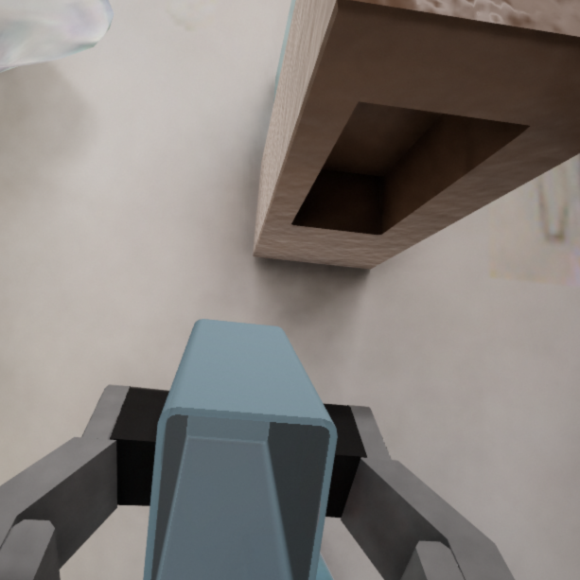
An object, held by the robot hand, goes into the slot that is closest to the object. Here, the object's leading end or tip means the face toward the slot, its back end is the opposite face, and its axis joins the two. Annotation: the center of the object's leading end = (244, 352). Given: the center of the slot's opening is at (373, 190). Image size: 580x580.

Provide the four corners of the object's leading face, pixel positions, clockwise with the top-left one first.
(195, 317), (284, 326), (337, 419), (161, 405)
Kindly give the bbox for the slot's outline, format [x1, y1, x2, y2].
[290, 101, 532, 235]
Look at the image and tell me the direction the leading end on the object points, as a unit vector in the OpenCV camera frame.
[0.12, -0.98, -0.13]
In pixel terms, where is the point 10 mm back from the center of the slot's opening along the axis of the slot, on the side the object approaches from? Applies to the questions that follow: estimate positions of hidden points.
(372, 228)
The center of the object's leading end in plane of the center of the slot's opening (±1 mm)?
no
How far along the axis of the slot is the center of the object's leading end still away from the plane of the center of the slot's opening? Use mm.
42.9 mm
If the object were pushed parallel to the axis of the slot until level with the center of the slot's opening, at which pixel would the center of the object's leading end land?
(259, 187)
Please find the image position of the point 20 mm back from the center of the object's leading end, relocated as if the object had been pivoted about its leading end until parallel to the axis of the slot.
(236, 437)
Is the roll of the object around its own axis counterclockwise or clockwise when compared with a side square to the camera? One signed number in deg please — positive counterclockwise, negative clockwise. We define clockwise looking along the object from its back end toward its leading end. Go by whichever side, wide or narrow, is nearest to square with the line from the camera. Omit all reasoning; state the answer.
-4
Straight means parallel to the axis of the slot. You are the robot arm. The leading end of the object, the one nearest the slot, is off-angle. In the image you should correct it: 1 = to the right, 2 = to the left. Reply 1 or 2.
2
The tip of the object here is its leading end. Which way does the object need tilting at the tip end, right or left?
Left
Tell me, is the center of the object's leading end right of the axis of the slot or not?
no
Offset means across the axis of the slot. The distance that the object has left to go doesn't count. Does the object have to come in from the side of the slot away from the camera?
Yes
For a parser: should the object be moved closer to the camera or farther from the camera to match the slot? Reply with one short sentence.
It should be moved closer to the camera.
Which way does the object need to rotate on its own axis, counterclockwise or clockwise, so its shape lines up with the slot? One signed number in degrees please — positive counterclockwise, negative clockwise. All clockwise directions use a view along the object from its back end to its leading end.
1
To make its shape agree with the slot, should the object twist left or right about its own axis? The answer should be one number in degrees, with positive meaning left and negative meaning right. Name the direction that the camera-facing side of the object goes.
1
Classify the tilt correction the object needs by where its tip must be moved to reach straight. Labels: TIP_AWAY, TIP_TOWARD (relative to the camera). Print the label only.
TIP_AWAY
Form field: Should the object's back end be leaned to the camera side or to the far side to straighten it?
The back end should be leaned 16° to the camera side.
